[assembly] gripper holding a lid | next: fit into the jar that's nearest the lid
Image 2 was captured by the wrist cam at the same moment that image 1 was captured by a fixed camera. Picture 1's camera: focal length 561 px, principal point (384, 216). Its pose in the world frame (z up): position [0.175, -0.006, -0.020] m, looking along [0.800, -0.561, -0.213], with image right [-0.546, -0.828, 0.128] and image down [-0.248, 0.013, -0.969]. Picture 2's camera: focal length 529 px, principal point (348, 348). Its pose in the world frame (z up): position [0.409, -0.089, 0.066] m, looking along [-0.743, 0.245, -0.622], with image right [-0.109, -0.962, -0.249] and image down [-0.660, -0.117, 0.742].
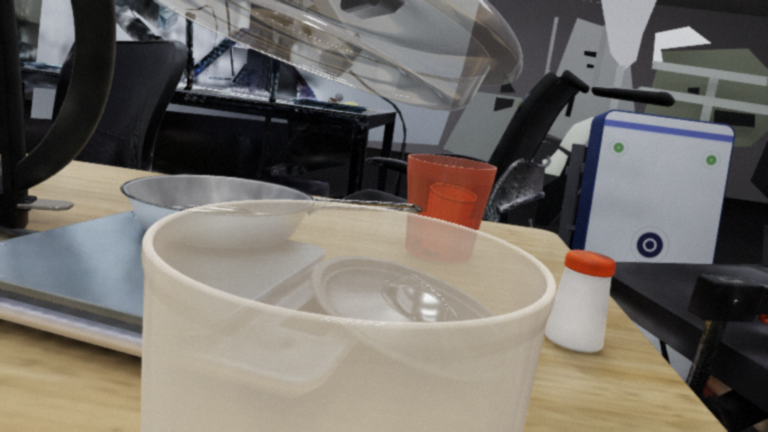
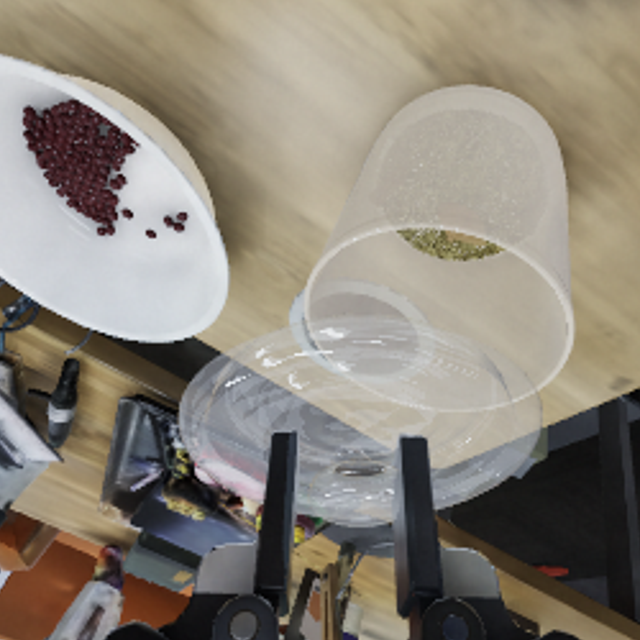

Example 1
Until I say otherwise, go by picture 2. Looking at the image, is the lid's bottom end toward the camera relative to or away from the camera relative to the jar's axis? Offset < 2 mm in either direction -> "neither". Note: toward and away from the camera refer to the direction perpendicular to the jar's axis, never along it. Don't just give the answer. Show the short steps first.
Picture 2: leading end at (359, 405), jar at (430, 334)
Picture 1: leading end at (295, 50), jar at (355, 243)
Let g be the gap along the axis, d the offset away from picture 2's camera, and s the offset to the right in picture 2
s ≈ -15.4 mm
In picture 2 it looks 23.0 mm out along the axis: 0.74 g + 0.67 d + 0.04 s = 23.0
In picture 1 it looks 39.4 mm out along the axis: 0.96 g - 0.25 d + 0.1 s = 39.4
Solving: g = 40.2 mm, d = -9.2 mm
Final answer: Toward
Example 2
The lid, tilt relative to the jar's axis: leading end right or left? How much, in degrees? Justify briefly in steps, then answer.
Leading end at (359, 405)
30 mm back along its center line: (360, 511)
If it were straight, that would be at (330, 506)
The difference has a component of 30.7 px right
At about 4.18 px/mm, that's 30.7 / 4.18 = 7.3 mm
Its tail end leans asin(7.3 / 30) = 14° that way, so its leading end points left
Final answer: Left, 14 deg
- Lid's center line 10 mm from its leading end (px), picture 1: (311, 4)
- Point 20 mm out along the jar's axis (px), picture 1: (366, 155)
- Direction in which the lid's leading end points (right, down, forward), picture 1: [-0.34, 0.93, 0.10]
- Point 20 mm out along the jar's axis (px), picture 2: (420, 381)
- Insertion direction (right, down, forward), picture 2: [0.25, -0.74, 0.62]
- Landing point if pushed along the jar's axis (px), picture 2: (388, 305)
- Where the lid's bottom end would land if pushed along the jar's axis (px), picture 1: (279, 230)
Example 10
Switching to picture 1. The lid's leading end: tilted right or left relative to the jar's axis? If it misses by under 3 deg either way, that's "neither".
Left
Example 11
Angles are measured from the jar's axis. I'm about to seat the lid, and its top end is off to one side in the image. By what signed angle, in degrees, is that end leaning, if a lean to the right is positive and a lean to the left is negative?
13°
